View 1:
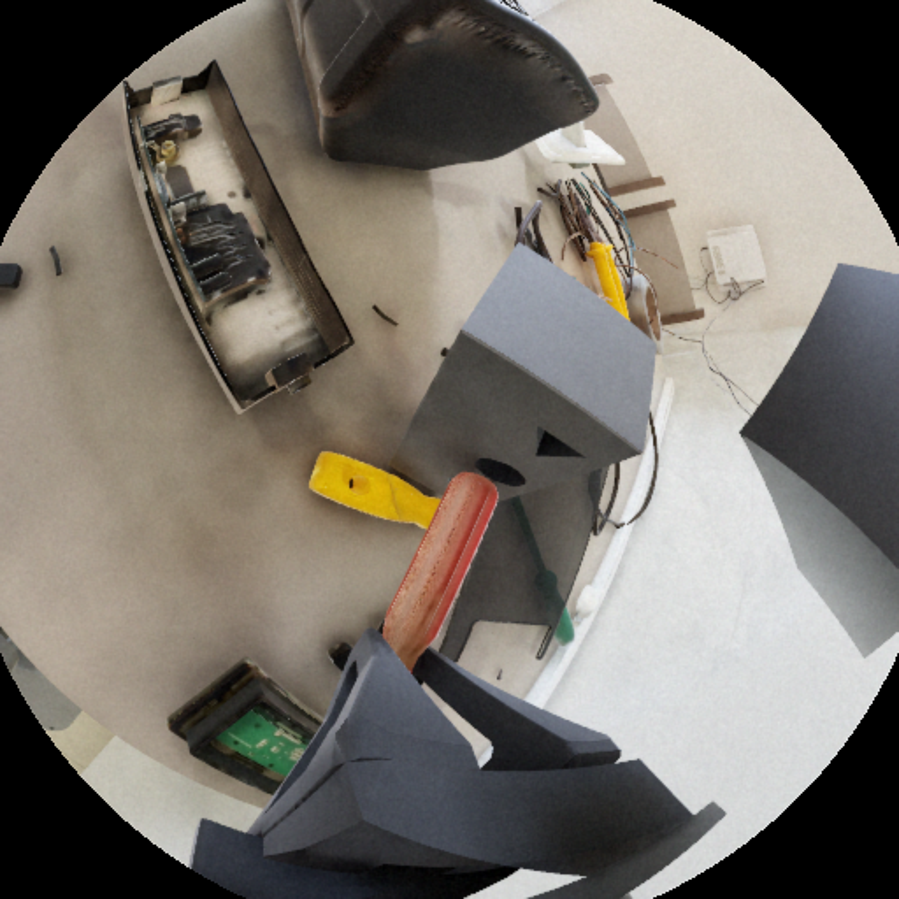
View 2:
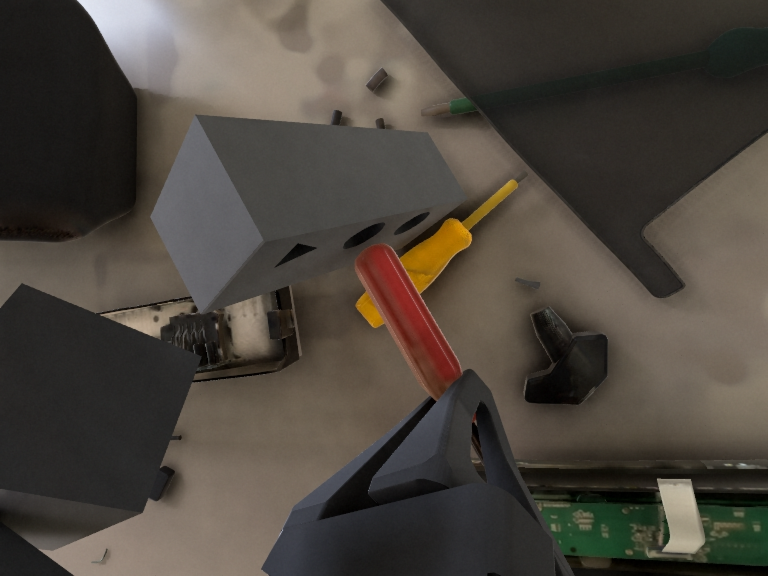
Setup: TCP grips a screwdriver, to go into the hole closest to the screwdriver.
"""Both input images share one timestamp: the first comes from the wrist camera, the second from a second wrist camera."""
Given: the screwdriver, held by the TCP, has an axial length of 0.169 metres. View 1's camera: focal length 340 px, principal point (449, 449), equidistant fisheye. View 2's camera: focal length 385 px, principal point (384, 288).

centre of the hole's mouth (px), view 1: (499, 473)
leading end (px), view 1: (480, 477)
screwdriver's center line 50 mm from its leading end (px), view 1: (420, 607)
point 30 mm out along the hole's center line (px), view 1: (465, 550)
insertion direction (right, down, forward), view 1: [0.42, -0.83, 0.37]
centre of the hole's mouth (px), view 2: (364, 236)
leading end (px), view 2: (367, 248)
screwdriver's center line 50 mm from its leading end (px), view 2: (430, 356)
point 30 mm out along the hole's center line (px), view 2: (402, 302)
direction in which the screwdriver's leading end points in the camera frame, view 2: [-0.50, -0.86, 0.10]
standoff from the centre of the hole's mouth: 4 mm
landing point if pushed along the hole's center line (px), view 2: (363, 240)
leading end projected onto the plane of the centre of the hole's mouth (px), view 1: (483, 468)

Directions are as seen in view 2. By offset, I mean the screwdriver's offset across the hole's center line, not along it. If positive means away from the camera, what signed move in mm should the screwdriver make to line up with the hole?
-6 mm

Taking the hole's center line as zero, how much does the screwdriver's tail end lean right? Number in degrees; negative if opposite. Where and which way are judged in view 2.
0

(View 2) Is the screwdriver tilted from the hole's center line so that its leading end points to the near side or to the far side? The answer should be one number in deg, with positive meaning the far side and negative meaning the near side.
1

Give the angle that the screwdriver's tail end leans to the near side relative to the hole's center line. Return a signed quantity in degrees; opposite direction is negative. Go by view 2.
1

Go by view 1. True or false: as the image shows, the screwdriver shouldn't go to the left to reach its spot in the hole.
True

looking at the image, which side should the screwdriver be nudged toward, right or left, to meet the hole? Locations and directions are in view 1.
right
